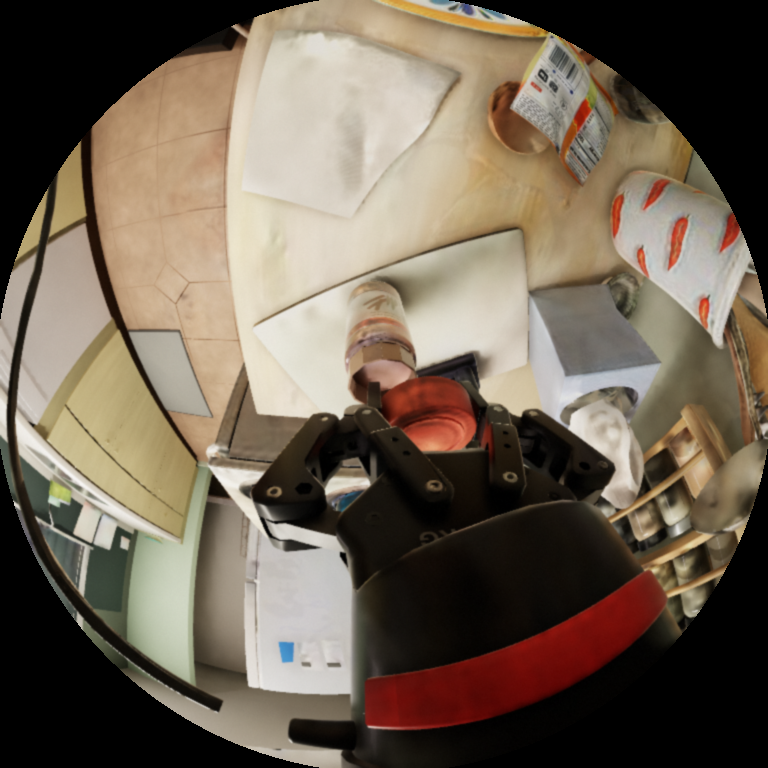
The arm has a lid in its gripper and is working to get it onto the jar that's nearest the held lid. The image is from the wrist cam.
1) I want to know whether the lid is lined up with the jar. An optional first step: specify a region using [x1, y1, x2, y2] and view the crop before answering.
[310, 270, 520, 480]
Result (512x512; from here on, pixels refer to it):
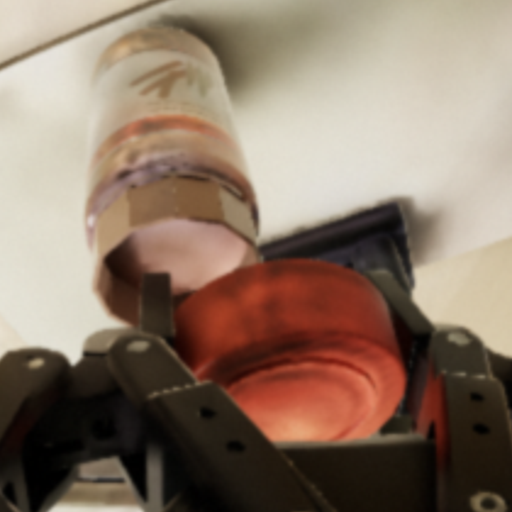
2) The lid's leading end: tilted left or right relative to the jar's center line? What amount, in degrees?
Right, 2 degrees
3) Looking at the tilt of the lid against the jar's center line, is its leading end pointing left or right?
Right
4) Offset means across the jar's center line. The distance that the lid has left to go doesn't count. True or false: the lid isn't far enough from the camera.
True
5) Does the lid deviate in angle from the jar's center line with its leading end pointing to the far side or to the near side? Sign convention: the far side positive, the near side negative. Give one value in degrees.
2
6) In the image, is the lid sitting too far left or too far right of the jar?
Right
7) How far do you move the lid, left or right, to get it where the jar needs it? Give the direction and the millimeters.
22 mm left
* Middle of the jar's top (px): x=179, y=281
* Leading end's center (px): x=277, y=342
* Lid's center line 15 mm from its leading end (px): x=286, y=393
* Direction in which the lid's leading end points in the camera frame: [-0.05, -0.70, 0.71]
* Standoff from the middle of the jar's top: 31 mm
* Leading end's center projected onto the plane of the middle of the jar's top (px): x=256, y=253
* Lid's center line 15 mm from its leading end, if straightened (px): x=288, y=394
